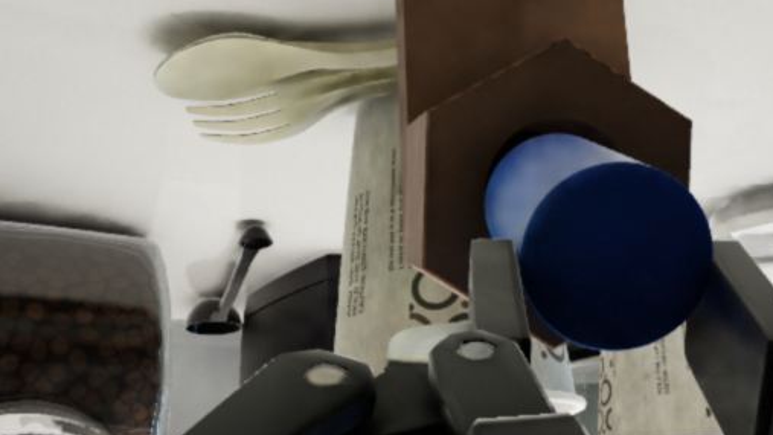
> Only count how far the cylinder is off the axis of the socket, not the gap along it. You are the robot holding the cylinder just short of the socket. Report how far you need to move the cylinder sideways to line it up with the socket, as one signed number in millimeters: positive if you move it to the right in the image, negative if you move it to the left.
+2 mm

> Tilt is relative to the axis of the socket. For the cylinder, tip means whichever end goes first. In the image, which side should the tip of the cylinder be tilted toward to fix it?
Left

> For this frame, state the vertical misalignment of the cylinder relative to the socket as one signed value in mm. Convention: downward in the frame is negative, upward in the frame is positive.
-2 mm

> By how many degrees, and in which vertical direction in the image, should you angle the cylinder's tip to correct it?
9° down

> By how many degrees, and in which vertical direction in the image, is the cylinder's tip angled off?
9° up

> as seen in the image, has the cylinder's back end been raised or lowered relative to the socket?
it's been lowered.
